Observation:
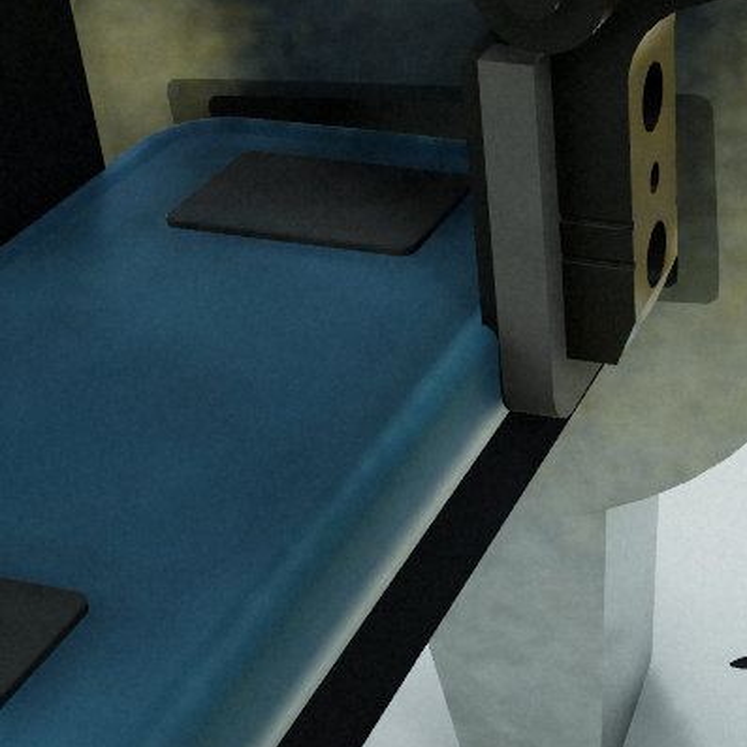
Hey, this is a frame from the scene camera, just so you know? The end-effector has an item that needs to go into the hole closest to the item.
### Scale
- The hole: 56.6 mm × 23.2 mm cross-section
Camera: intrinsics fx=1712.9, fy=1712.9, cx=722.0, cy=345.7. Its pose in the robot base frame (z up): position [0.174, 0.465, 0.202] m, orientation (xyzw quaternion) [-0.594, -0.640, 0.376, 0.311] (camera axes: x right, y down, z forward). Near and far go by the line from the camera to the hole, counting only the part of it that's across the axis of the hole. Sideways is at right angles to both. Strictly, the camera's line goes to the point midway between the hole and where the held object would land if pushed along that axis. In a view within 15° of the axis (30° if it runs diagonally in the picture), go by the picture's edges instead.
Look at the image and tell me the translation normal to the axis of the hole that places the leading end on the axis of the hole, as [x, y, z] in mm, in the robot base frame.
[0.3, 3.3, 1.2]
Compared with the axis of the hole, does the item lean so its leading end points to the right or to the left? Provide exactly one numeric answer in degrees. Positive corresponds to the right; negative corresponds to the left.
4
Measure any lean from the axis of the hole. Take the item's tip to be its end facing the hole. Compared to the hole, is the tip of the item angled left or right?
Right.
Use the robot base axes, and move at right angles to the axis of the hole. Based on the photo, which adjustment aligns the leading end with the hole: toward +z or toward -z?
+z
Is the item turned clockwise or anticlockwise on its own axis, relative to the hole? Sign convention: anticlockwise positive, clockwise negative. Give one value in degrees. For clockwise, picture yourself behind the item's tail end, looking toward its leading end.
-2
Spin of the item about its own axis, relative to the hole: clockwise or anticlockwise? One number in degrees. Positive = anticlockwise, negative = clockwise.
-2
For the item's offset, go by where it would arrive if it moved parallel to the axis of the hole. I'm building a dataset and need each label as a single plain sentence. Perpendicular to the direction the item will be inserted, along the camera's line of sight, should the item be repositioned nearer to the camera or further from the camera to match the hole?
It should be repositioned nearer to the camera.
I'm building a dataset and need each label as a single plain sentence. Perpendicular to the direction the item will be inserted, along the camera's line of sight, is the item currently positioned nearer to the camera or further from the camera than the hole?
It is positioned further from the camera.
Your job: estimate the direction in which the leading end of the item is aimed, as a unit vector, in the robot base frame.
[-0.99, 0.17, -0.02]
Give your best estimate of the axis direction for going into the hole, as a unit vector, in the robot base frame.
[-1.00, 0.08, 0.00]
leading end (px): (407, 216)
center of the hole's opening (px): (444, 191)
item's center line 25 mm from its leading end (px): (309, 318)
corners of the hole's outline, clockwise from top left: (205, 94), (669, 109), (681, 288), (243, 265)
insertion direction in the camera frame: [0.19, -0.52, 0.83]
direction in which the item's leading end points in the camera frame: [0.27, -0.50, 0.83]
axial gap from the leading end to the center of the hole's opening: 4.3 mm
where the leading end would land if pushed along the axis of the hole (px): (420, 199)
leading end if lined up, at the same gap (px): (433, 208)
